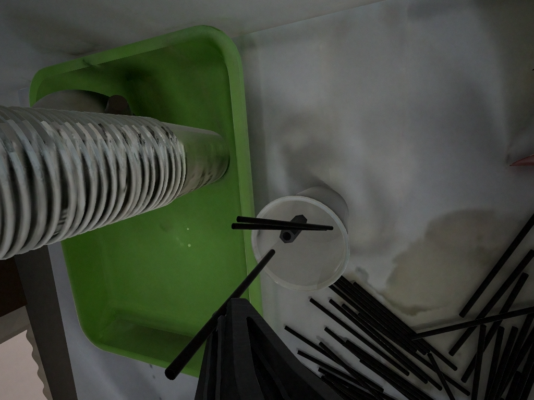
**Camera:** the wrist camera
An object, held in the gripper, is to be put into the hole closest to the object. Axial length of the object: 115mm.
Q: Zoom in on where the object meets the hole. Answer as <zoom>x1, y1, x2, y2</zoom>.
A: <zoom>220, 200, 320, 300</zoom>
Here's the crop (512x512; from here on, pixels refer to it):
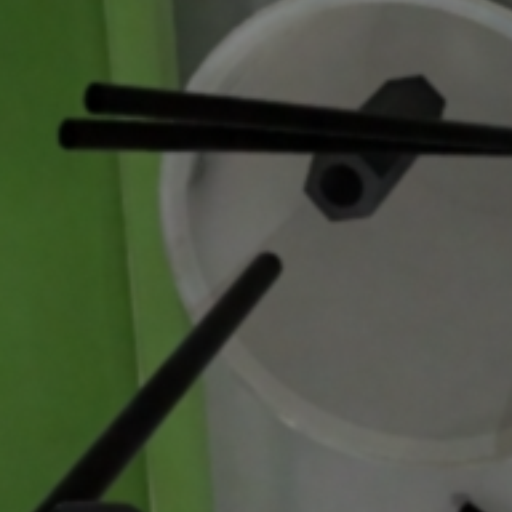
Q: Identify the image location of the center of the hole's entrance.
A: (341, 185)
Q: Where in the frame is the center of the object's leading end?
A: (268, 265)
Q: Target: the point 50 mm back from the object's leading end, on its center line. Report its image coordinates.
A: (133, 427)
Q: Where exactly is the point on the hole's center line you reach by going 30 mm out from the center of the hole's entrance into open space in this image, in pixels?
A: (280, 253)
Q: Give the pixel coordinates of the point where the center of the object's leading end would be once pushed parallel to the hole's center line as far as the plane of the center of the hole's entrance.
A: (341, 184)
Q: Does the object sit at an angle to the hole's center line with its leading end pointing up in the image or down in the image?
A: Down
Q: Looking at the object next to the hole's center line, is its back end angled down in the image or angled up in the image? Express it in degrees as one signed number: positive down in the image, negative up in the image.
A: -2
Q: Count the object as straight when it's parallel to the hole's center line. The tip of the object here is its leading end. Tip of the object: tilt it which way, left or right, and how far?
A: 3° to the right
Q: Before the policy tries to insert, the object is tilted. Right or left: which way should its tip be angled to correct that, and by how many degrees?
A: Right, 3 degrees
